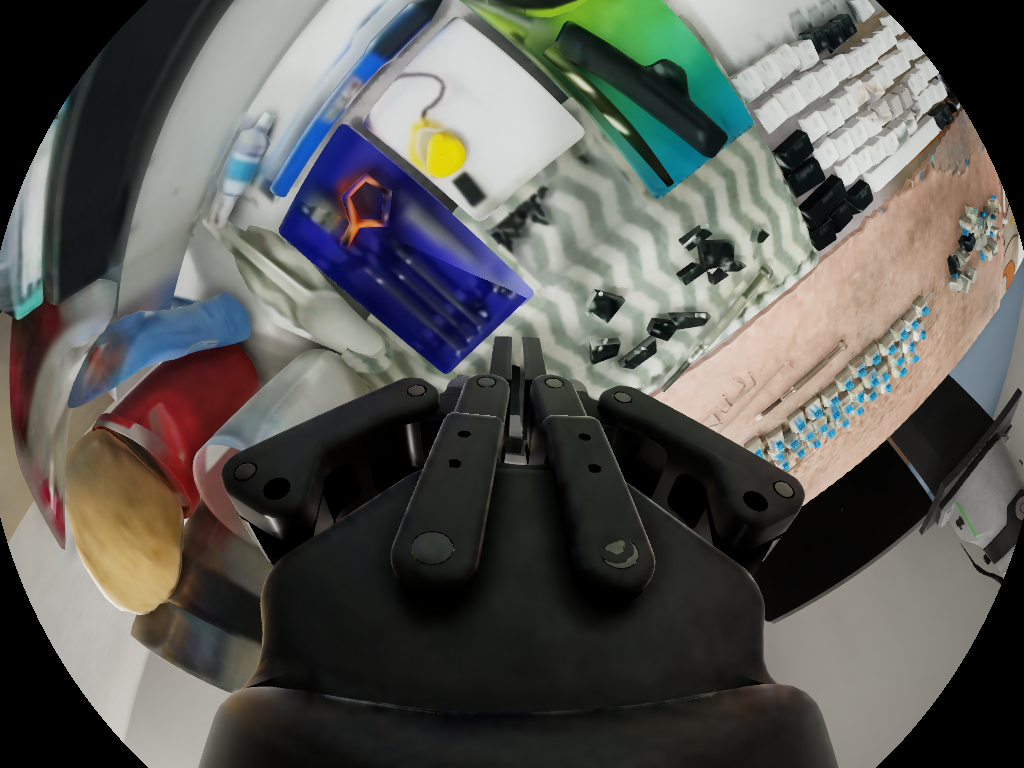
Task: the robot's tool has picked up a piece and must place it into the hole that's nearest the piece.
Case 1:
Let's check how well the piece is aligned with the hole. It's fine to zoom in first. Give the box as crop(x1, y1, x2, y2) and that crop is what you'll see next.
crop(440, 320, 590, 470)
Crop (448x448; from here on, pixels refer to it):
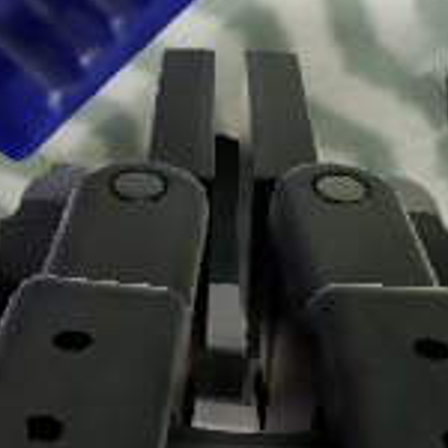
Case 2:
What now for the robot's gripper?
Turn the piece 26 deg counterclockwise, as seen from its rear end. Then guide it straight in.
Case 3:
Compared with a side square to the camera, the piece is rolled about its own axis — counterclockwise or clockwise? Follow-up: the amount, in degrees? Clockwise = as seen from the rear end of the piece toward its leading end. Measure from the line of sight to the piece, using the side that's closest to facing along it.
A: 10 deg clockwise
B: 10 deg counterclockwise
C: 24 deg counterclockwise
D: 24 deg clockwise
D
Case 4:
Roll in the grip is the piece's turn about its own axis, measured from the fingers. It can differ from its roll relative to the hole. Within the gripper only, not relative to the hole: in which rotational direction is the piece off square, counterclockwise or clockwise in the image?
Clockwise
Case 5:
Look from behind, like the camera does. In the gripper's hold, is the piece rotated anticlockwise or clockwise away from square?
It's rotated clockwise by 28 degrees.
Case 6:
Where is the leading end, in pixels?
[224, 277]
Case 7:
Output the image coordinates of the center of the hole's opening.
[209, 372]
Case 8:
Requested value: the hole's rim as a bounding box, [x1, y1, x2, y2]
[165, 346, 250, 400]
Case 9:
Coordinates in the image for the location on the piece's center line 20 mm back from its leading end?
[239, 157]
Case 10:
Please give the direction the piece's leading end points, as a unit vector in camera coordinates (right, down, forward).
[-0.09, 0.82, 0.56]
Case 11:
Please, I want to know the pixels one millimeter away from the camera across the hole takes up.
4.6
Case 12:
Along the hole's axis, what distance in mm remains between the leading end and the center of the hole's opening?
19.0 mm
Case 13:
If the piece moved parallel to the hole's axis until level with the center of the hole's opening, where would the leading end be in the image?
[211, 373]
